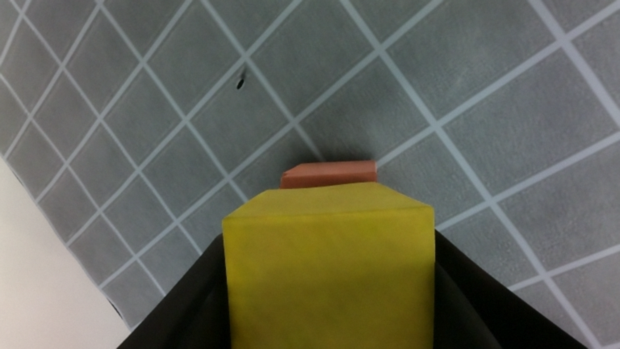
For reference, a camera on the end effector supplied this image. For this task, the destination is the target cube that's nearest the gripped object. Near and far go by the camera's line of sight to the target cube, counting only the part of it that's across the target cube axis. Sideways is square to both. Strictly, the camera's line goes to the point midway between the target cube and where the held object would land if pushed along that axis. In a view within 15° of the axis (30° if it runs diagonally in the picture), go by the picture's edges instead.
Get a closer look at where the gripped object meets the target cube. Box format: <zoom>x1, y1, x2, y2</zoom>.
<zoom>180, 49, 480, 349</zoom>
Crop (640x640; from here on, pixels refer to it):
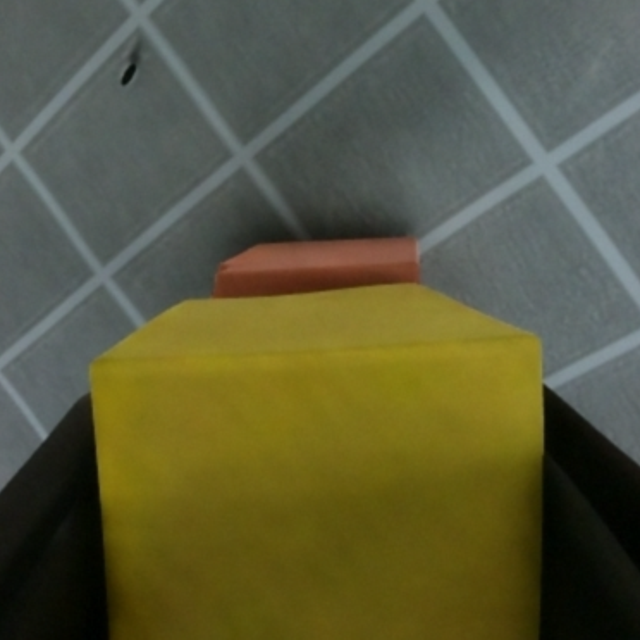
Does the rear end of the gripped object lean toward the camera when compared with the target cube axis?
yes
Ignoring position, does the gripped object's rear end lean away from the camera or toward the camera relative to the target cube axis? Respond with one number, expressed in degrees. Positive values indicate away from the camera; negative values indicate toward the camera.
-12
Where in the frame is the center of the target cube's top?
[309, 376]
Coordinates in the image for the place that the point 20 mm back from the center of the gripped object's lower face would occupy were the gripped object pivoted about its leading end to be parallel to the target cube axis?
[267, 493]
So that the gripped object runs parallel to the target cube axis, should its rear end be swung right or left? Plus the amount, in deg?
left, 9°
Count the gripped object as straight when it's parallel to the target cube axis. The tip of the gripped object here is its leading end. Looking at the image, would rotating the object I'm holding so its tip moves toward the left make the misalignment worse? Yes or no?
Yes
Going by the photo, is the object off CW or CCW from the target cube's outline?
It's off 2° CW.
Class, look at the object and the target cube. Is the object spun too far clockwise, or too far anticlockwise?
clockwise
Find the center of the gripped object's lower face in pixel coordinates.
[304, 408]
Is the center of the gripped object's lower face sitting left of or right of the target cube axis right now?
right
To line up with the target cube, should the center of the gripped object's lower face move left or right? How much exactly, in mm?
left, 1 mm
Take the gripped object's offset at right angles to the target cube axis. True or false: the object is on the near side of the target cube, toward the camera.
False
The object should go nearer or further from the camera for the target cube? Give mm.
Nearer, 2 mm.
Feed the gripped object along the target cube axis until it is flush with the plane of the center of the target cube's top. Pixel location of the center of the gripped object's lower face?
[312, 388]
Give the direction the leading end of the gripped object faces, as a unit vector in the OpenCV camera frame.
[0.04, -0.06, 1.00]
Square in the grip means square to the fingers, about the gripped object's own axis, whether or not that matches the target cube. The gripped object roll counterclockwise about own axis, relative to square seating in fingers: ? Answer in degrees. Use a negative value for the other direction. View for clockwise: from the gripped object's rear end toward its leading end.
-1
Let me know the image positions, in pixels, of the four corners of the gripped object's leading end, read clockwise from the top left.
[182, 293], [417, 282], [425, 521], [196, 528]
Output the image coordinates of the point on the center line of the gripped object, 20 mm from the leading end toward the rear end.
[308, 473]
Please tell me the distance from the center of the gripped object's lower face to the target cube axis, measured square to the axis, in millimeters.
2 mm
